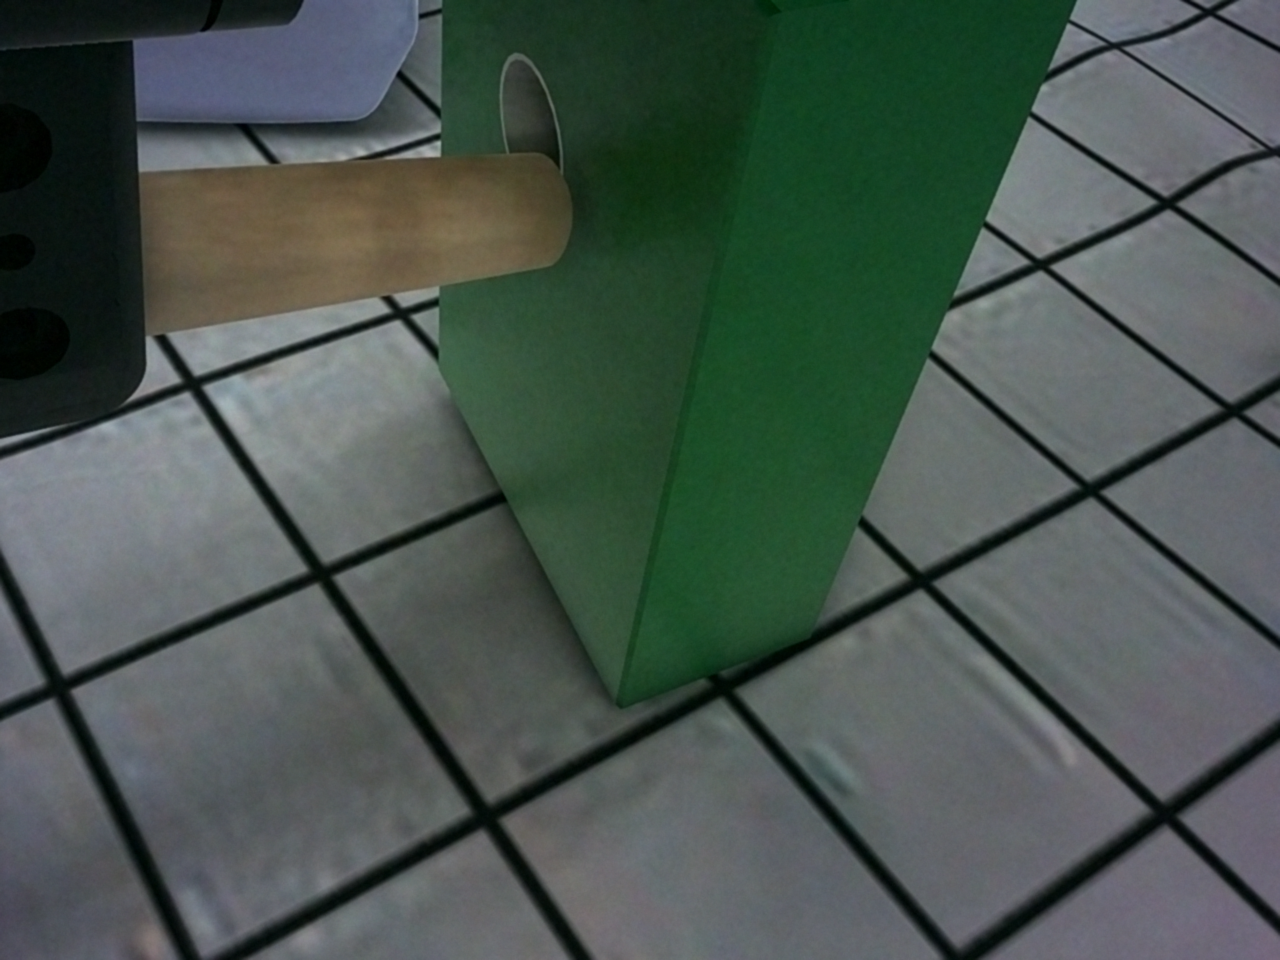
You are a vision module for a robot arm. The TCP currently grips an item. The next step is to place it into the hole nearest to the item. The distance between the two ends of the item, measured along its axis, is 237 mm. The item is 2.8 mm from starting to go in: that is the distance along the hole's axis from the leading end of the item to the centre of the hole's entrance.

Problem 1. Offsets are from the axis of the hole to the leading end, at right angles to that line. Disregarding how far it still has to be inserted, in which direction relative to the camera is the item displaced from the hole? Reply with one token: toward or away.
toward

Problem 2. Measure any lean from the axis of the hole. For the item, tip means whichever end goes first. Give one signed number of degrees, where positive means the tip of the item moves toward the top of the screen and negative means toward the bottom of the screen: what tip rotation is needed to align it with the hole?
5

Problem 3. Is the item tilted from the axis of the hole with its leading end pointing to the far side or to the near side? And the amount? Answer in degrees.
Far side, 12 deg

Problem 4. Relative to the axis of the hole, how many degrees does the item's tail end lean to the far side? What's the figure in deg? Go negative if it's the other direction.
-12
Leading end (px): (547, 209)
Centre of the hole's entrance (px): (530, 137)
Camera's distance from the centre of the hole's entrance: 15.7 cm
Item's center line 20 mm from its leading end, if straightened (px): (372, 248)
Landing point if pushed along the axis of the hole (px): (570, 204)
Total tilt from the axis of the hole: 13 deg
